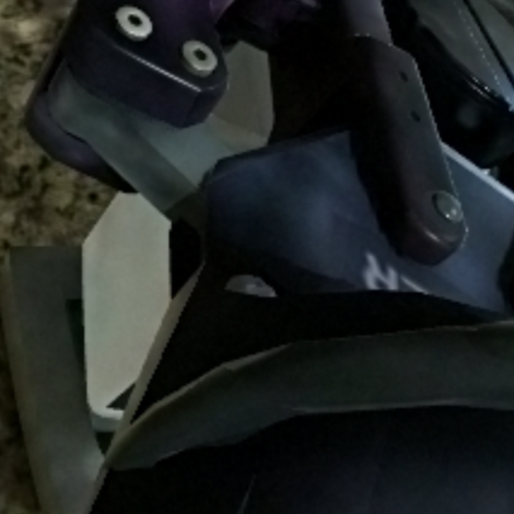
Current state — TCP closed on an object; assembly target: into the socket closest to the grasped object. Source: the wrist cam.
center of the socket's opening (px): x=167, y=356
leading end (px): x=170, y=337
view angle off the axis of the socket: 26°
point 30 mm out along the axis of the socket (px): x=191, y=331
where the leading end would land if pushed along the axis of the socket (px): x=159, y=349
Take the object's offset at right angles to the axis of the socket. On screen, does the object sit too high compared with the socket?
Yes
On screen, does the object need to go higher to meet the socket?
No
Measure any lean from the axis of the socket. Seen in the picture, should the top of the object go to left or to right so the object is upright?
left
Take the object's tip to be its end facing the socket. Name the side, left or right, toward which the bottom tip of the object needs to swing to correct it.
right
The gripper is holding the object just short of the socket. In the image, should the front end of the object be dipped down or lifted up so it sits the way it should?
up
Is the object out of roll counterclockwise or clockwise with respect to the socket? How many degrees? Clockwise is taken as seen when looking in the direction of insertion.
clockwise, 11°
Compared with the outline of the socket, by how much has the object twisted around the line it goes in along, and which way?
Clockwise, 11°.
